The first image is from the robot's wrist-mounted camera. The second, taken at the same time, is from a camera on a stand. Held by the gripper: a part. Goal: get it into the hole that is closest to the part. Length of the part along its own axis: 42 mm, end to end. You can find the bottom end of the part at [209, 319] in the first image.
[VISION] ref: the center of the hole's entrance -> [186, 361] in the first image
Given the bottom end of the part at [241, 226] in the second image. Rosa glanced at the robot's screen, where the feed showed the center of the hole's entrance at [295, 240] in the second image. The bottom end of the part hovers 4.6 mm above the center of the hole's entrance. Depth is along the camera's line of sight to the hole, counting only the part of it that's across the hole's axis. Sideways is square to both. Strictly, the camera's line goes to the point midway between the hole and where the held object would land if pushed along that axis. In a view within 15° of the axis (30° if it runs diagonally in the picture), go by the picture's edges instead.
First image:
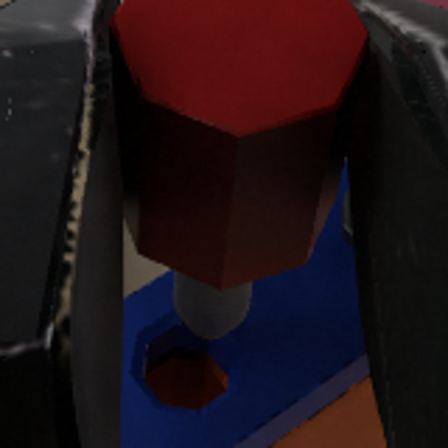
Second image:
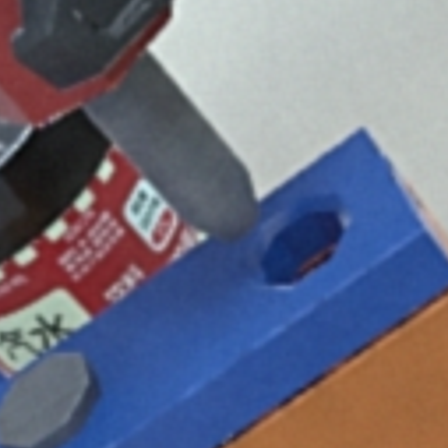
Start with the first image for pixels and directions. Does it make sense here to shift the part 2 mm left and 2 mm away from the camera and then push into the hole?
No. That move goes the wrong way. Move the part 2 mm left and 2 mm toward the camera. Then push it straight in.
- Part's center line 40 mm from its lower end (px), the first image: [238, 44]
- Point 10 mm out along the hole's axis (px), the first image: [189, 308]
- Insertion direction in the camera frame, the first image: [0.00, 0.71, 0.71]
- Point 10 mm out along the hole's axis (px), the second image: [230, 162]
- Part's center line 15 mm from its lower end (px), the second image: [137, 103]
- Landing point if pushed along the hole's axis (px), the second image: [271, 261]
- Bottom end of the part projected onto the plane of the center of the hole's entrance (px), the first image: [207, 343]

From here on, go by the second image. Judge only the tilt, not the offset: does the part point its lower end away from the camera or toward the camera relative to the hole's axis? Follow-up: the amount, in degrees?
Toward, 0.9°
